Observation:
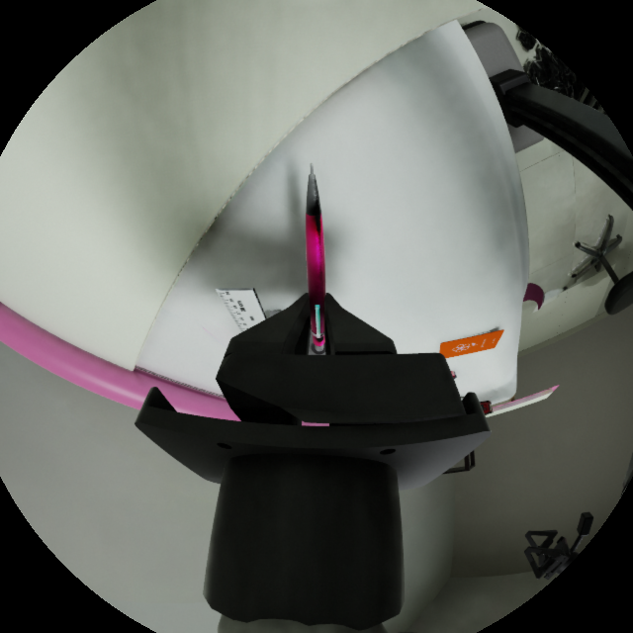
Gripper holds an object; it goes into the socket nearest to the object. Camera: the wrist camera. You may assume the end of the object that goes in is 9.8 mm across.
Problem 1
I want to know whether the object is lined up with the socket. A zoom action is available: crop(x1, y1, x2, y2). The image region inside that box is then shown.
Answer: crop(260, 310, 360, 410)
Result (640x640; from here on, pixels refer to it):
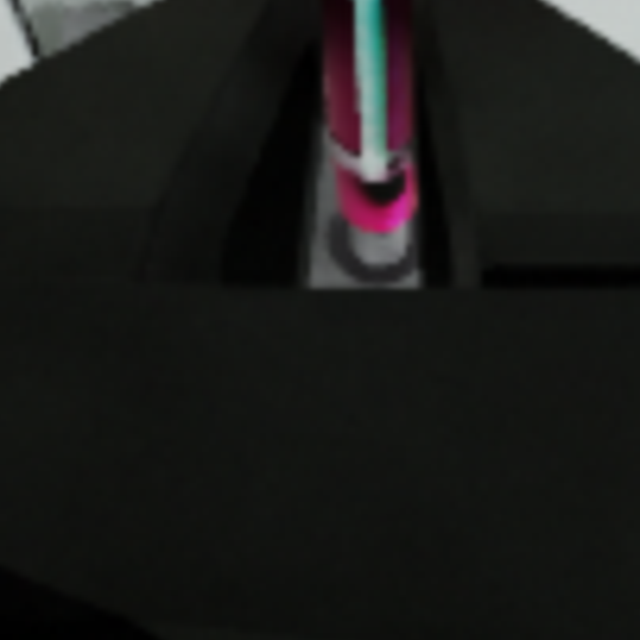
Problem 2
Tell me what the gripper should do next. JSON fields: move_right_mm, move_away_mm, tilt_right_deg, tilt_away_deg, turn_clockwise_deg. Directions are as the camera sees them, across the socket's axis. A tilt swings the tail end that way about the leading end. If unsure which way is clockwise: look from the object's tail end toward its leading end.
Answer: {"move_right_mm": -0.5, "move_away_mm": 1.4, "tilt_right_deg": 9, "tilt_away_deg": 4, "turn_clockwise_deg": 0}
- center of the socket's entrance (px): (376, 239)
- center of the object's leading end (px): (379, 242)
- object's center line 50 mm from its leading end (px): (370, 33)
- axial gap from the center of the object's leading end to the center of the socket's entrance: 2 mm
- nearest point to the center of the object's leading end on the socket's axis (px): (378, 232)
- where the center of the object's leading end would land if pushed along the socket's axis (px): (376, 250)
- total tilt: 10°
